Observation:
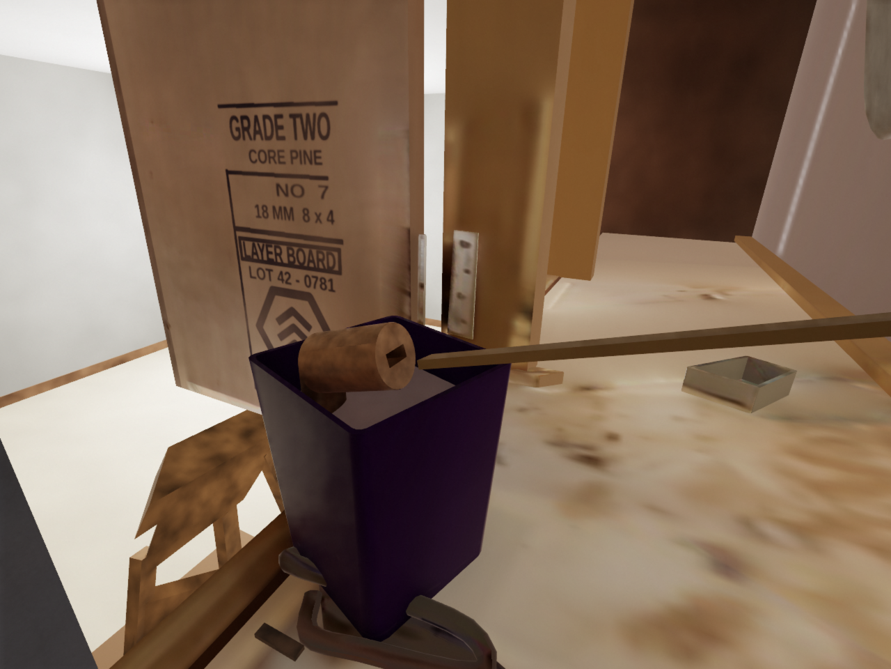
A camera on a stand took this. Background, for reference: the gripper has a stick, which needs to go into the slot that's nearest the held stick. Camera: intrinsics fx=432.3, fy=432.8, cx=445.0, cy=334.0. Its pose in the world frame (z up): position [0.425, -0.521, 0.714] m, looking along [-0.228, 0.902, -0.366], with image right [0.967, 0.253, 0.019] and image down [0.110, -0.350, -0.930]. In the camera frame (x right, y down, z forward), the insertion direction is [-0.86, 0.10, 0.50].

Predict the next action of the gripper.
Turn the stick 8 deg counterclockwise, as seen from its tail end. Move the stick 2.8 mm toward the top of the picture and 1.0 mm to the far side. Then slide it straight in.

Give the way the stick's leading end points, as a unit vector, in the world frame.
[-0.93, 0.21, -0.30]

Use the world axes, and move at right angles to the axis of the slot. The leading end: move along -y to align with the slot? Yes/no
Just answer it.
No

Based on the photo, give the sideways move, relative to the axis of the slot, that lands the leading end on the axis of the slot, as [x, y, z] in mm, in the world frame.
[-0.3, 2.0, 2.2]

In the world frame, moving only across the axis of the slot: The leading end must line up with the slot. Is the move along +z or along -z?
+z

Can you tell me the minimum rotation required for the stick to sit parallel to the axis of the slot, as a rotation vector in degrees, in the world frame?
[0, 0, 1]

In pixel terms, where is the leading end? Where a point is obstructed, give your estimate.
(425, 361)

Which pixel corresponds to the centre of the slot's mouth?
(396, 355)

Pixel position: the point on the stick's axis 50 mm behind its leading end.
(583, 348)

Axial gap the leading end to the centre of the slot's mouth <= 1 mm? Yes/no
No

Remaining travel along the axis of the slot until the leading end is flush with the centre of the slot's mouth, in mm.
12.0 mm

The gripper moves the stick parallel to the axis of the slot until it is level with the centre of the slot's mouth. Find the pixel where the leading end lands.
(395, 364)
